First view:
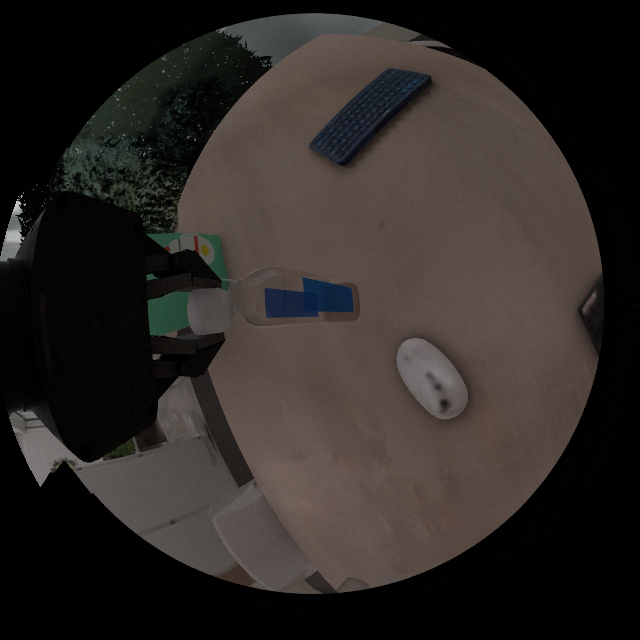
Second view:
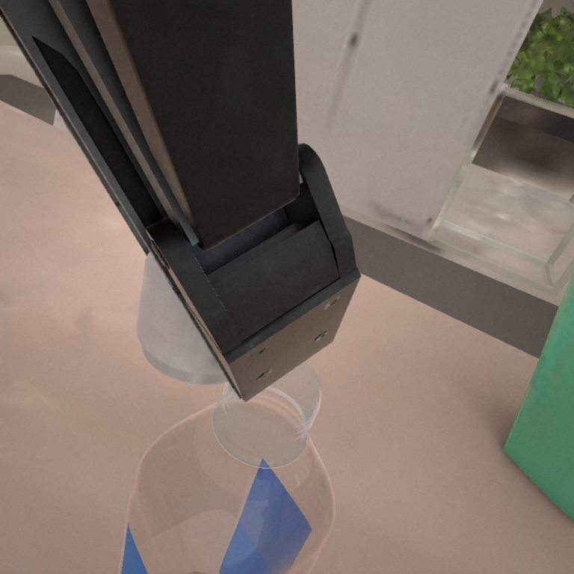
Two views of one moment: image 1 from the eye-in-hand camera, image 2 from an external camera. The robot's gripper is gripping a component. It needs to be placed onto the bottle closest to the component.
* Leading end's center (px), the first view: (224, 309)
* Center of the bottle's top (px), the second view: (275, 384)

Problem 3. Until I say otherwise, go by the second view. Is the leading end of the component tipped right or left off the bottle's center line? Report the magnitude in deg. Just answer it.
Right, 1.3°

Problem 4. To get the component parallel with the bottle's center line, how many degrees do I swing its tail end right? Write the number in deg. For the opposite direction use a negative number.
+1.3

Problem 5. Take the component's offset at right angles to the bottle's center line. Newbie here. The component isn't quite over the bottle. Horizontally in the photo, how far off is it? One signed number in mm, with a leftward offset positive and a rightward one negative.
+22.4 mm

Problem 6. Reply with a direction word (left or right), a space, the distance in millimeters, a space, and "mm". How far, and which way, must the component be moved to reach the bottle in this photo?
right 22.4 mm
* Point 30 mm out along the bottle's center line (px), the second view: (306, 297)
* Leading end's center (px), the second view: (199, 347)
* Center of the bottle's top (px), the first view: (220, 294)
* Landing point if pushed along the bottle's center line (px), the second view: (194, 367)

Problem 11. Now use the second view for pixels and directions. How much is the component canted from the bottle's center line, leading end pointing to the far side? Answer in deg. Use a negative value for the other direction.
-4.8

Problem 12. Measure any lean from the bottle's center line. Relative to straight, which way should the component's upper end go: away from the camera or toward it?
Its upper end should go toward the camera.
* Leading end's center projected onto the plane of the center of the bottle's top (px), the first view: (232, 309)
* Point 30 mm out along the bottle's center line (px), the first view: (187, 293)
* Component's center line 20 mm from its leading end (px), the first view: (199, 311)

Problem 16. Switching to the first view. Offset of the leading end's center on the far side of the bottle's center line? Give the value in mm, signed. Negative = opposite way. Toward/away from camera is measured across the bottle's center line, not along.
-19.5

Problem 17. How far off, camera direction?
19.5 mm too close to the camera.
